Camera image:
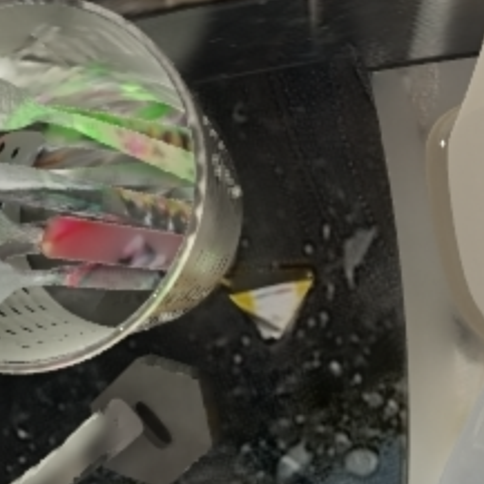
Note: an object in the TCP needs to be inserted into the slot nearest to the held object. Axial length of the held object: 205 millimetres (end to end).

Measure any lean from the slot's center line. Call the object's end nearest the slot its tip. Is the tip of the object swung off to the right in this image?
No.

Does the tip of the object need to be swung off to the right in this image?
Yes.

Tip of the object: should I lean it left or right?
Right.

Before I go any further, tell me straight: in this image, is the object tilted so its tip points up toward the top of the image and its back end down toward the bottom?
Yes

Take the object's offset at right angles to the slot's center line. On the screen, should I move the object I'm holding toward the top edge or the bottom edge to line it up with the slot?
bottom

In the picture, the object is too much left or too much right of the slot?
Too much left

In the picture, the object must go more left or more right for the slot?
More right
